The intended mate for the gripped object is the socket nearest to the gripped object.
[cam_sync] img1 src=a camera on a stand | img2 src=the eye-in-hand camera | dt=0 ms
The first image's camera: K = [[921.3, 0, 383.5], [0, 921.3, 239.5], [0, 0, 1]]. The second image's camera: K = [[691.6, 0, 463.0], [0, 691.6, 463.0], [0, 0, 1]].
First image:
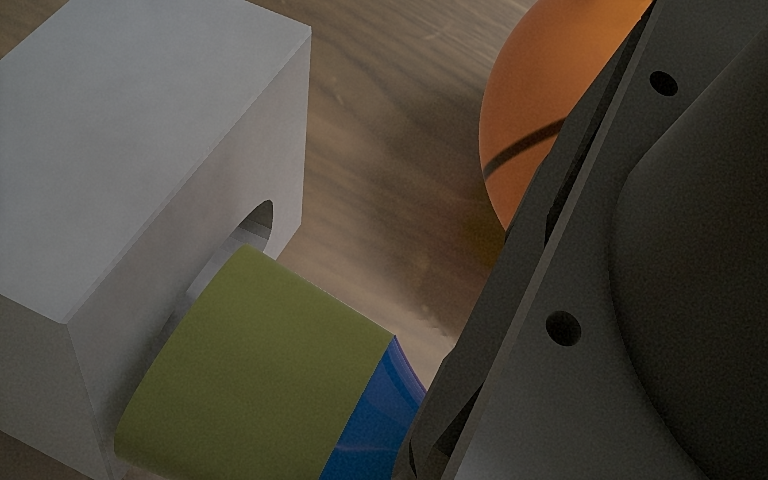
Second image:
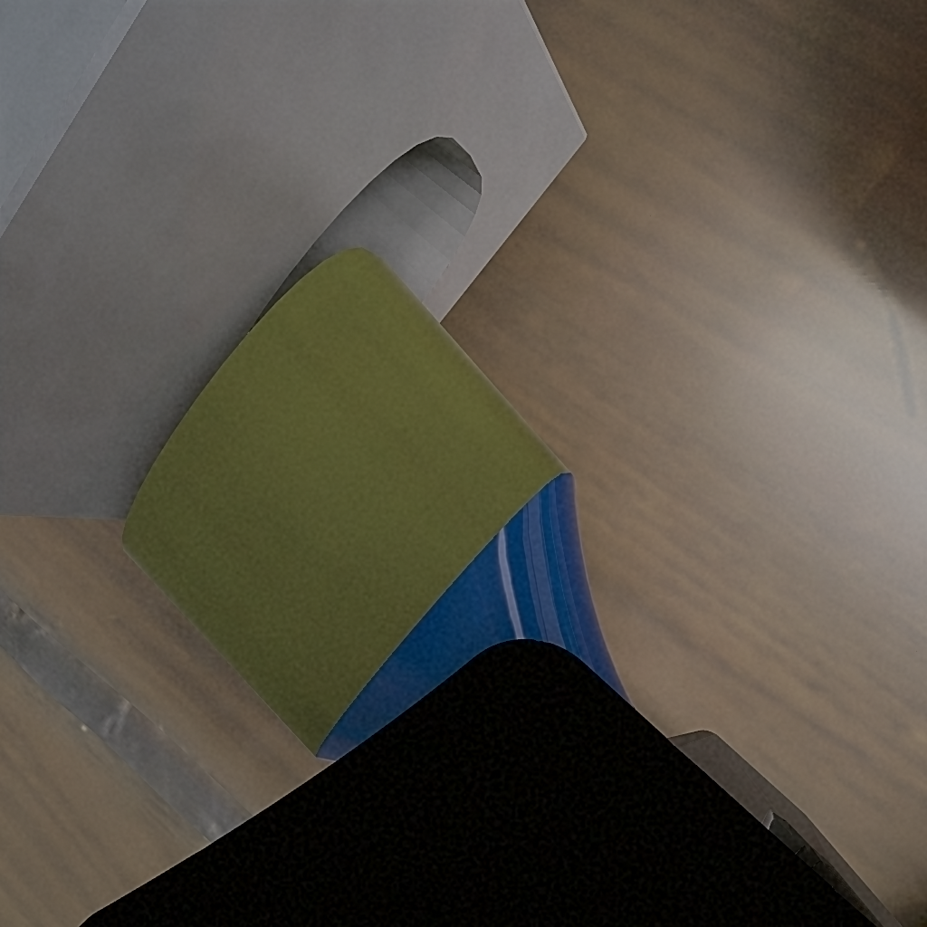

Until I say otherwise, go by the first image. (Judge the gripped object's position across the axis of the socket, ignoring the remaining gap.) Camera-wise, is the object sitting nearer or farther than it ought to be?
nearer

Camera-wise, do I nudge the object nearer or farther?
farther

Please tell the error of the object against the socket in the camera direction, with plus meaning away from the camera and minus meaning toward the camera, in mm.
-14 mm

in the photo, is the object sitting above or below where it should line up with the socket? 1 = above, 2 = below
2

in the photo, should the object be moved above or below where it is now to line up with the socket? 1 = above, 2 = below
1

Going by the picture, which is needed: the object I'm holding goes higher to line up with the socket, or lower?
higher

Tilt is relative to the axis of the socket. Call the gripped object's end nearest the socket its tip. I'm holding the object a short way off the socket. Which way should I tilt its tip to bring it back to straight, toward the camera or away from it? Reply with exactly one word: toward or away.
away

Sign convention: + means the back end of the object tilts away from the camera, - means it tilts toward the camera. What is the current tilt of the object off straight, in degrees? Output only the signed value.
+4

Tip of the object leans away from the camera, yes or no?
No
